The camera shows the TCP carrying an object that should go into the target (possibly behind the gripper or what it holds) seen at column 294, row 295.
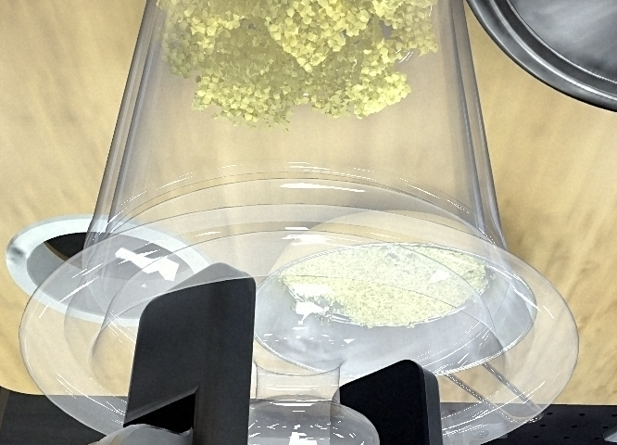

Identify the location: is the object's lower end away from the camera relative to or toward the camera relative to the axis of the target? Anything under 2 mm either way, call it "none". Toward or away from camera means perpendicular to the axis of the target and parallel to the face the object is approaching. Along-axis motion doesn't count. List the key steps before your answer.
Leading end at [298, 303], target at [294, 295]
Gap along the axis ≈ 11.5 mm
Pushed straight in, it lands at [300, 249]
Its miss has a component of 46.1 px toward the camera
Scale that way ≈ 2.63 px/mm
Offset = 46.1 / 2.63 = 17.5 mm
=> Toward

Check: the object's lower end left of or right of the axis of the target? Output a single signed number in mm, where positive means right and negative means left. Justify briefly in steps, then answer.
Leading end at [298, 303], target at [294, 295]
Gap along the axis ≈ 11.5 mm
Pushed straight in, it lands at [300, 249]
Its miss has a component of 4.3 px right
Scale that way ≈ 5.09 px/mm
Offset = 4.3 / 5.09 = 0.8 mm
=> 0.8

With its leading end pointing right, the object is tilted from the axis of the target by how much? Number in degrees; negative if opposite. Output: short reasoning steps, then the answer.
Leading end at [298, 303]
20 mm back along its center line: [297, 410]
If it were straight, that would be at [295, 410]
The difference has a component of 2.0 px right
At about 6.07 px/mm, that's 2.0 / 6.07 = 0.3 mm
Its back end leans asin(0.3 / 20) = 1° that way, so its leading end points left
=> -1

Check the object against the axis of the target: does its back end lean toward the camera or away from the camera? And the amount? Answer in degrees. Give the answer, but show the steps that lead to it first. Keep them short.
If it were straight, the object would be seen about 61° from end-on
It's seen about 60° from end-on
Its back end leans 61 - 60 = 1° toward the camera, so its leading end points away from the camera
=> Toward, 1°

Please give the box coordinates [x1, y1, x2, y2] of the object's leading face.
[87, 172, 513, 389]

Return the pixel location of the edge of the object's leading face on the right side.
[507, 308]

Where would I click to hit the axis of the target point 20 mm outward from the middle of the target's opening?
[291, 387]

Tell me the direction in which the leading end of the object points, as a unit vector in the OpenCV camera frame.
[0.01, -0.81, 0.58]
